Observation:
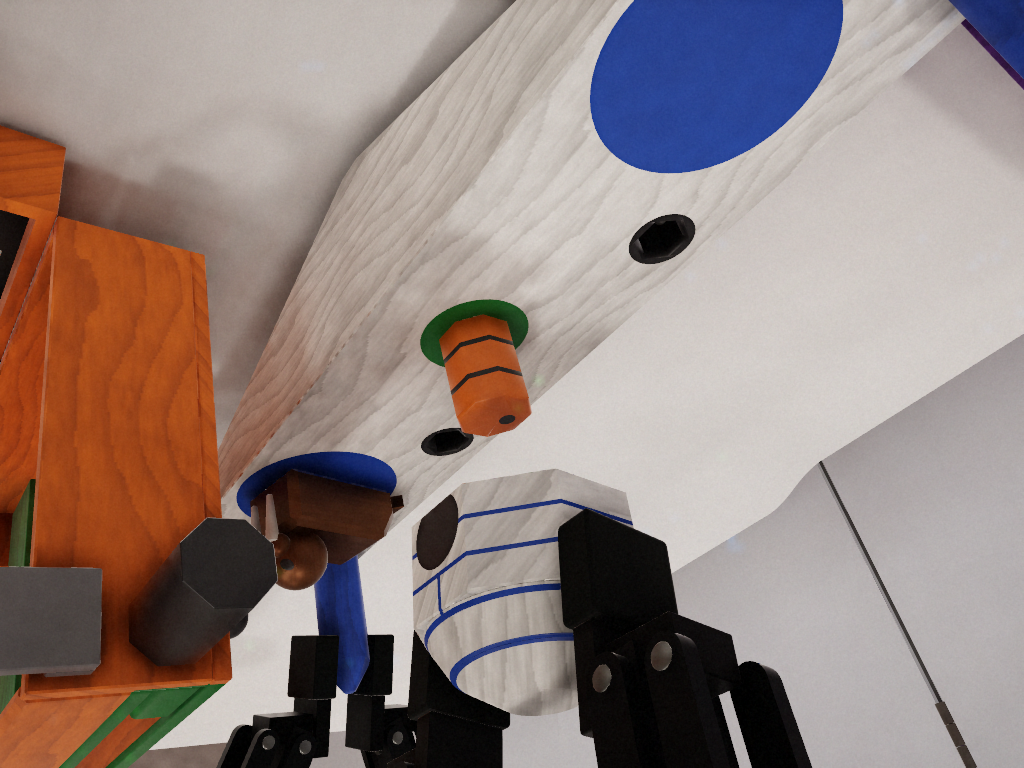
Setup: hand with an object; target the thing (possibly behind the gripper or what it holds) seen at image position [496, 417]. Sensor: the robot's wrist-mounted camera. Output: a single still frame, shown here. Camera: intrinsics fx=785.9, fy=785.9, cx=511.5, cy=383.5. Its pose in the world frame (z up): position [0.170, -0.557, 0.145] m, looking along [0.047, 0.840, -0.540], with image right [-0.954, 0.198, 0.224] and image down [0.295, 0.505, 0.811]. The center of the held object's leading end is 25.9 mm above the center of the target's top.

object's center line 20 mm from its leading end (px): (536, 636)
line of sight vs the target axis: 59°
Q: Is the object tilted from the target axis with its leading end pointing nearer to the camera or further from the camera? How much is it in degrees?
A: 7° further
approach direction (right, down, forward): [-0.22, -0.81, 0.54]
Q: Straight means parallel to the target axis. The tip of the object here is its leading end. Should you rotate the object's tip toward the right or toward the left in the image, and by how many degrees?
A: Toward the left, 7°
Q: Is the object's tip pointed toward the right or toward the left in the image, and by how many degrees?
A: Toward the right, 7°
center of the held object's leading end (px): (523, 529)
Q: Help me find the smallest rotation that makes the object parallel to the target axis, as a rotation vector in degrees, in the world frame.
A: [-7, -6, 0]
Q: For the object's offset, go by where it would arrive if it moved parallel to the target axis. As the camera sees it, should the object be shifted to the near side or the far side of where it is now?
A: the far side
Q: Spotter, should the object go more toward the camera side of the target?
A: No
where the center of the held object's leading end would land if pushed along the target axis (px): (493, 411)
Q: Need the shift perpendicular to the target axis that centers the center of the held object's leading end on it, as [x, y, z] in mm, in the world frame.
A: [0.0, 2.3, 0.0]
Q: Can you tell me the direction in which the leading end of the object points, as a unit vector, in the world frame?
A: [-0.10, 0.12, -0.99]
